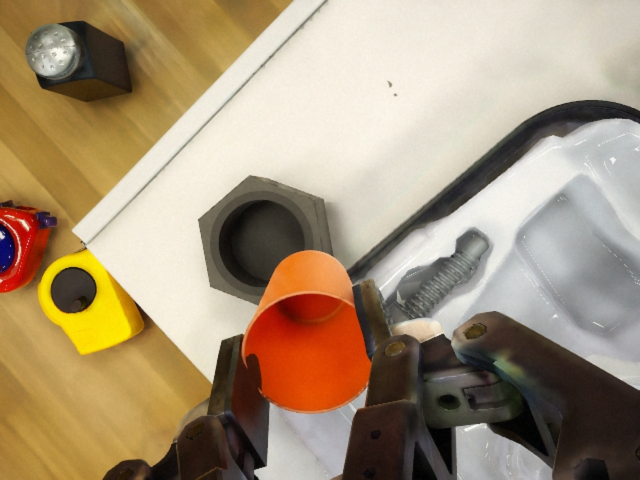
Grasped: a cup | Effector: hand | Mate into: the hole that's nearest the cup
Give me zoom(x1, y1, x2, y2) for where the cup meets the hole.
zoom(150, 60, 490, 400)
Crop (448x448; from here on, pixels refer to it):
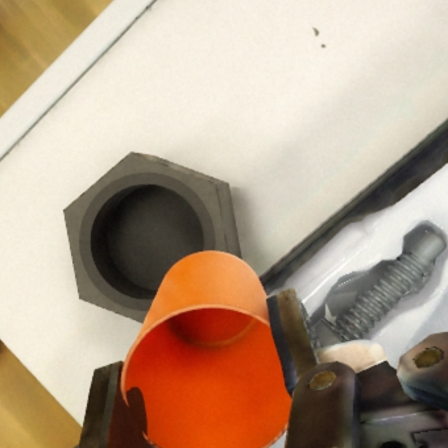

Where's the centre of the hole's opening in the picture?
(146, 242)

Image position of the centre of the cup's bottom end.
(211, 299)

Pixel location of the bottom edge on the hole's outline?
(147, 299)

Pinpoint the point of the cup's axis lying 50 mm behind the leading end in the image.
(210, 385)

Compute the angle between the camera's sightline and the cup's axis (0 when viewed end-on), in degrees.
23 degrees

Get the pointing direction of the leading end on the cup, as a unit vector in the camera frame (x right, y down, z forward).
[-0.01, -0.32, 0.95]

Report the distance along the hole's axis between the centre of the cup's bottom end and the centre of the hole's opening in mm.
Can't tell exactly from nearly end-on: about 8 to 34 mm. A side view would settle it.

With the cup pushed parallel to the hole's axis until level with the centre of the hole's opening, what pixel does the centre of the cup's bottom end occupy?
(219, 287)

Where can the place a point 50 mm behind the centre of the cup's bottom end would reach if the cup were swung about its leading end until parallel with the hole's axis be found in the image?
(184, 332)

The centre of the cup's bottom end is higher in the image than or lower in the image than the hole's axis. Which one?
Lower

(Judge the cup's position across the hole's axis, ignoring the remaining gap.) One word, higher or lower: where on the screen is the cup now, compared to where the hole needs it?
lower

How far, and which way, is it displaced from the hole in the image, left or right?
23.2 mm right

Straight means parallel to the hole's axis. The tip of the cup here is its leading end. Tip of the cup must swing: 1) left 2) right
2

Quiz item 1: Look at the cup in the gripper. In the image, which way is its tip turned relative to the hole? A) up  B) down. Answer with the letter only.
A

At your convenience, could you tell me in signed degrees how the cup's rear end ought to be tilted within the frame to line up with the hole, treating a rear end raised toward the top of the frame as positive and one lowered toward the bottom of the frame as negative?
+14°
